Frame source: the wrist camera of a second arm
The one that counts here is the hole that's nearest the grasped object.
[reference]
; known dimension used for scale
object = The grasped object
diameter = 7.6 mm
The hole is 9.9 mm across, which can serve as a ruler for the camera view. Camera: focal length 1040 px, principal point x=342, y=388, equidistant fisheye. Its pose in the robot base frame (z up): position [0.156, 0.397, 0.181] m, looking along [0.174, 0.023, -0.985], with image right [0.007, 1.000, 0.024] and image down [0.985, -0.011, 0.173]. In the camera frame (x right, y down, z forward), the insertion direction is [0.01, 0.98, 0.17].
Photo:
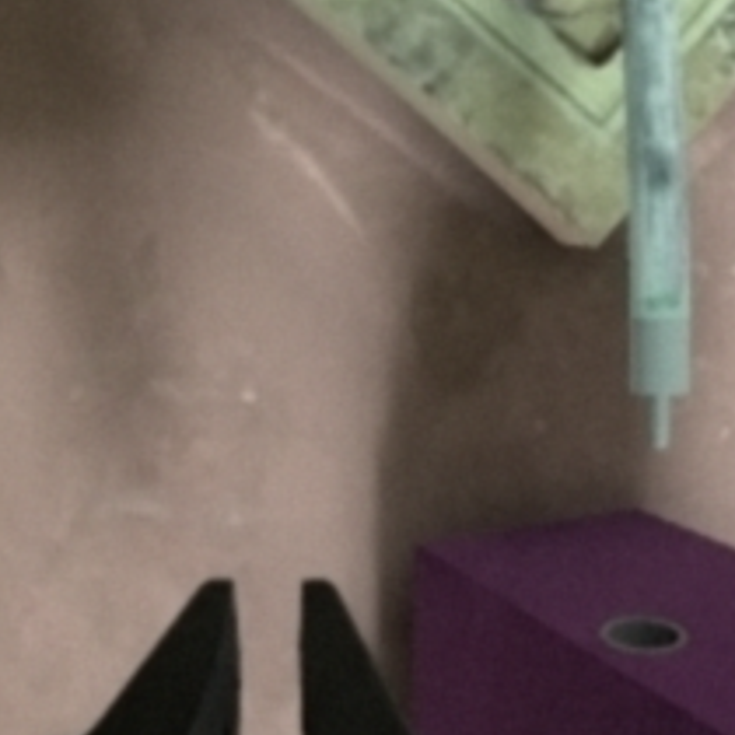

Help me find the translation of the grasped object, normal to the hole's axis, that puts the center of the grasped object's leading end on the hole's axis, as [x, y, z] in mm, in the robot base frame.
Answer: [0.0, -0.2, 0.0]

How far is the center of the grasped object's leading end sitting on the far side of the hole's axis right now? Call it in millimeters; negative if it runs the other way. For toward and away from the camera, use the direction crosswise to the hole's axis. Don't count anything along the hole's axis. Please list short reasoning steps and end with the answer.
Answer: Leading end at x=659, y=449, hole at x=643, y=634
Gap along the axis ≈ 25.3 mm
Pushed straight in, it lands at x=645, y=634
Its miss has a component of 0.2 px away from the camera
Scale that way ≈ 2.93 px/mm
Offset = 0.2 / 2.93 = 0.1 mm
So: 0.1

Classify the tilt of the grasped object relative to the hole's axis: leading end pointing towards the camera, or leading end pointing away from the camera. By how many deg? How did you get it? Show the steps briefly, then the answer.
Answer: If it were straight, the grasped object would be seen about 77° from end-on
It's seen about 83° from end-on
Its back end leans 83 - 77 = 6° away from the camera, so its leading end points towards the camera
So: Towards, 6°

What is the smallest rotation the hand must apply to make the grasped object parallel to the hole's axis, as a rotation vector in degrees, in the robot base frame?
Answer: [0, 6, 0]

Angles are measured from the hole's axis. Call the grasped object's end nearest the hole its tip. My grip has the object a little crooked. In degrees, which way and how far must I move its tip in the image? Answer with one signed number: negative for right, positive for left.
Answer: 2°

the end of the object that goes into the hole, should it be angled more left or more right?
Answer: left

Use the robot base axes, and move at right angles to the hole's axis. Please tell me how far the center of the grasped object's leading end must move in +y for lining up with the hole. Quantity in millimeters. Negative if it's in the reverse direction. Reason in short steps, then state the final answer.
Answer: Move right ≈ -0.2 mm, along [0.00, 0.94, 0.33]
Move away from the camera ≈ -0.1 mm, along [0.00, 0.33, -0.94]
y: -0.2 × 0.94 + -0.1 × 0.33 = -0.2 mm
So: -0.2

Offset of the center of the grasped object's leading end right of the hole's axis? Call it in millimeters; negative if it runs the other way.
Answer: 0.2
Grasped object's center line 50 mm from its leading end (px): x=651, y=56
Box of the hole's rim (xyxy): [607, 620, 680, 649]
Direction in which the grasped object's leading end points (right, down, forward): [0.01, 1.00, 0.07]
